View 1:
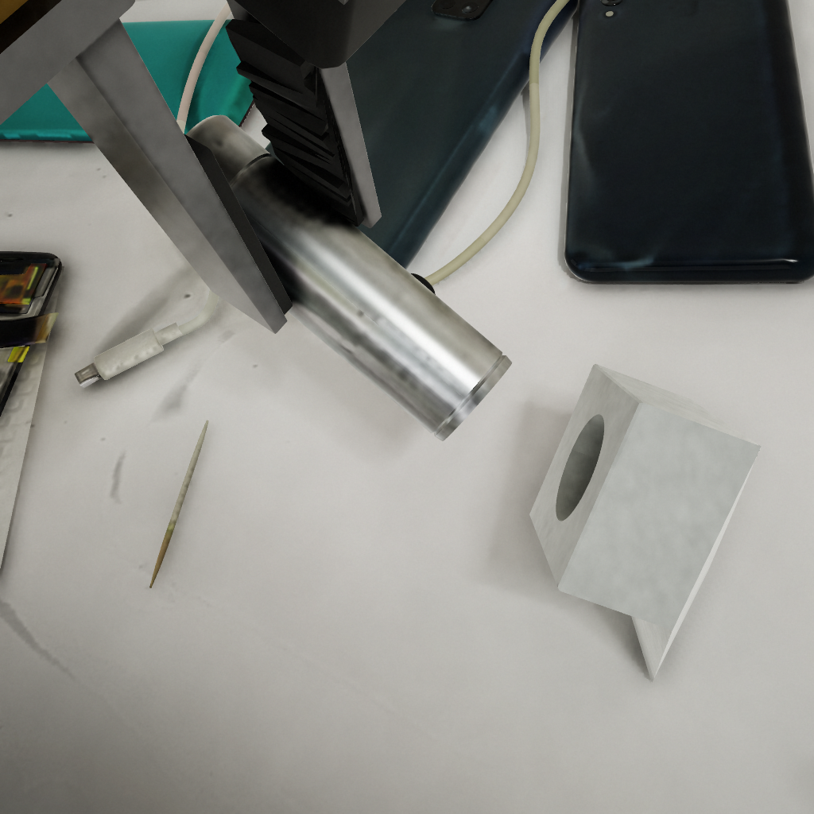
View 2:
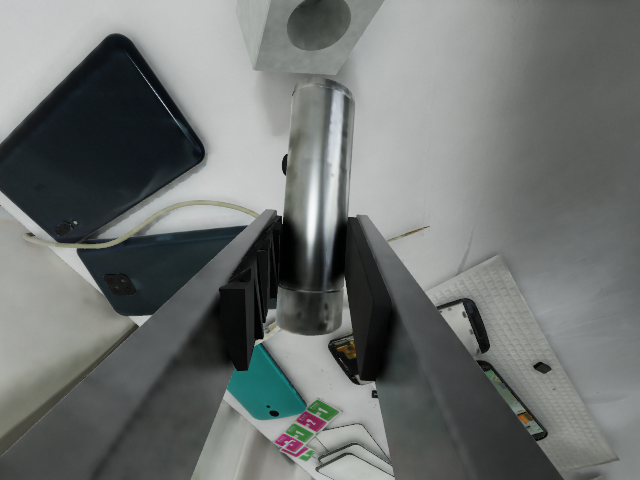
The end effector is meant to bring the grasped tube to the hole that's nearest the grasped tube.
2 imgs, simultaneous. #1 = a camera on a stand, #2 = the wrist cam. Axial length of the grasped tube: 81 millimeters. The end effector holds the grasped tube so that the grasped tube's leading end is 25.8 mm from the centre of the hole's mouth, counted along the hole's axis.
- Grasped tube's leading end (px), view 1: (477, 402)
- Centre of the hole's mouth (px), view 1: (579, 467)
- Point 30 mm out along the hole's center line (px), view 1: (450, 420)
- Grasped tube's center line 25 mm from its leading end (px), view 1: (389, 326)
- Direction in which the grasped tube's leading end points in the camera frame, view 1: [0.75, 0.66, -0.01]
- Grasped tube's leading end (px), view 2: (324, 97)
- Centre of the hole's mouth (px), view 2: (319, 25)
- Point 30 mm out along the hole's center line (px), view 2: (343, 105)
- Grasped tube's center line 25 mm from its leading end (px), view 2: (318, 166)
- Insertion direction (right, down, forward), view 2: [-0.29, -0.96, 0.00]
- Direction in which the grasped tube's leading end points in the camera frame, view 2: [0.09, -1.00, 0.01]
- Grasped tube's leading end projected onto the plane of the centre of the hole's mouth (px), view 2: (304, 27)
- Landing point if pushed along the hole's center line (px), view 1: (587, 442)
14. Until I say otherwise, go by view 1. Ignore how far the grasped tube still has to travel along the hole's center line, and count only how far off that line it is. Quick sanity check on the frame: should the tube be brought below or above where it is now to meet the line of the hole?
Below
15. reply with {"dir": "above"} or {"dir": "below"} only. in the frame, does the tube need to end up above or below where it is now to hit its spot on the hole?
{"dir": "below"}
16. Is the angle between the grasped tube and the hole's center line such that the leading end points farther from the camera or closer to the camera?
Closer
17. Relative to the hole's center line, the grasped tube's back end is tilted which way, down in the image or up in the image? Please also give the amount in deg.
21° up
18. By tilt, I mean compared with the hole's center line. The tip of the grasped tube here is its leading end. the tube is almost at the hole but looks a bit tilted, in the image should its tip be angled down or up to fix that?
its tip should be angled up.
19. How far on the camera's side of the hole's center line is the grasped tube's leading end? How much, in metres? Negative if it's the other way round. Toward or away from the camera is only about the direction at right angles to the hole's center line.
-0.0006
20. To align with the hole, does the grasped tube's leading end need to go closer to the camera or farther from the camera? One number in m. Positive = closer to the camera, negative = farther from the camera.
+0.0006
